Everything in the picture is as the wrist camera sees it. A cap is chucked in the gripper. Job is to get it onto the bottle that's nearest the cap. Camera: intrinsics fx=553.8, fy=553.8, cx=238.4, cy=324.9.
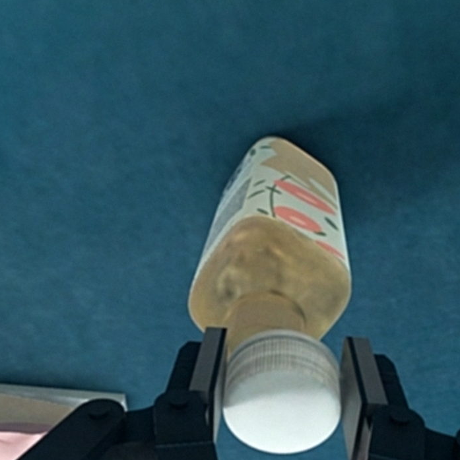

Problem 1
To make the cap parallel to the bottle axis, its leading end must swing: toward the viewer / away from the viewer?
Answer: Away
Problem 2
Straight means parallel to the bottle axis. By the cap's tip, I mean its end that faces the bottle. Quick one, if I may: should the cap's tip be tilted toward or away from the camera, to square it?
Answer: Away
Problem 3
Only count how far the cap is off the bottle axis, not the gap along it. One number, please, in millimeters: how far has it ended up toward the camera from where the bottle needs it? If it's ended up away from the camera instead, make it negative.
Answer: +4.0 mm
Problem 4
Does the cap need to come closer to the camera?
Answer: No.
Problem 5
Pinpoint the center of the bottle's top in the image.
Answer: [261, 360]
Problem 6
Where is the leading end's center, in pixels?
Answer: [281, 375]
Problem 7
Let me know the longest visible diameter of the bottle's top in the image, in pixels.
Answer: 89 px
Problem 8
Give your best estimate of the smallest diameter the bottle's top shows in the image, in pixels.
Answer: 72 px
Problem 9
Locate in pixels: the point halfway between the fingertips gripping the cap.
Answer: [283, 366]
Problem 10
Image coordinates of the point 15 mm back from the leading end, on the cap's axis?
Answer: [281, 406]
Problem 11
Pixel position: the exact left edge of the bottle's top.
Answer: [216, 357]
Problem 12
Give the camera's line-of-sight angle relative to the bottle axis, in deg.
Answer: 37°
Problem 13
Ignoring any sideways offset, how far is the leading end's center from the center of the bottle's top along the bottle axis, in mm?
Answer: 12.5 mm
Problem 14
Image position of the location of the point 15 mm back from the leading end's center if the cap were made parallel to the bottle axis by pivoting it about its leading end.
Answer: [280, 404]
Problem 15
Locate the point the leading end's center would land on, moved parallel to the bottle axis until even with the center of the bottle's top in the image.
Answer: [282, 353]
